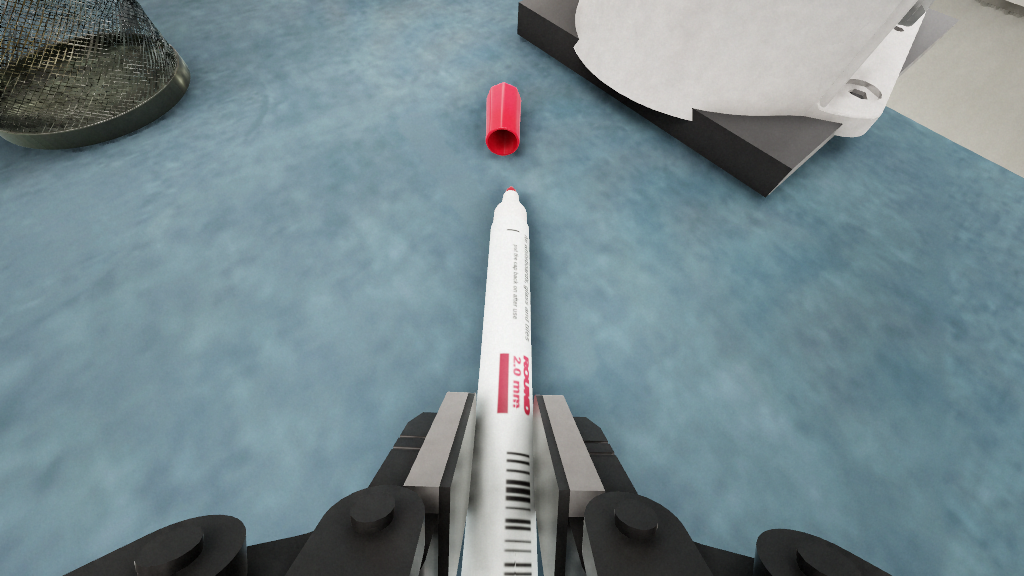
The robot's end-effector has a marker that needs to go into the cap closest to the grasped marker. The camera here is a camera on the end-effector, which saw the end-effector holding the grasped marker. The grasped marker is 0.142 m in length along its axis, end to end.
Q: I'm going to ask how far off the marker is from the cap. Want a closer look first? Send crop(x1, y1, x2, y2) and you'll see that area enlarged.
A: crop(440, 100, 610, 270)
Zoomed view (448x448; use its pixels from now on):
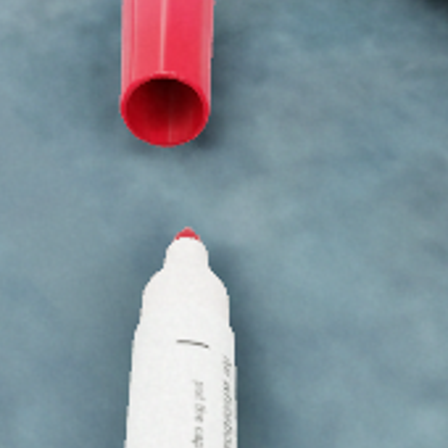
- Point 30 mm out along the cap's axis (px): x=160, y=242
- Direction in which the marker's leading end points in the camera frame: [0.02, -0.79, 0.62]
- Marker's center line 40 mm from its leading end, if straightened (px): x=184, y=441

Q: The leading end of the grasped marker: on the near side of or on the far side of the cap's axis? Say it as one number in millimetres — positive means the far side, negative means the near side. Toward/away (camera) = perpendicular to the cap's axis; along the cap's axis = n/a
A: 3.3

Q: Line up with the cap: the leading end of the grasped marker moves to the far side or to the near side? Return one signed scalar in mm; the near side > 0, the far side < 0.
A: 3.3
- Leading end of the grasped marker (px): x=187, y=231
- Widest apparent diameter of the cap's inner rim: 78 px
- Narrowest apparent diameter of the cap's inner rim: 65 px

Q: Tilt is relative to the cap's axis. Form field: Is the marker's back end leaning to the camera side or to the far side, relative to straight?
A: The back end leans 9° to the camera side.

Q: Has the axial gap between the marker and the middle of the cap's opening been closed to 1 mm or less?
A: No
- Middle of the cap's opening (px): x=164, y=111
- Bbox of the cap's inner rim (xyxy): [126, 77, 203, 143]
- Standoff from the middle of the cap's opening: 24.4 mm
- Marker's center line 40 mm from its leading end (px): x=182, y=412
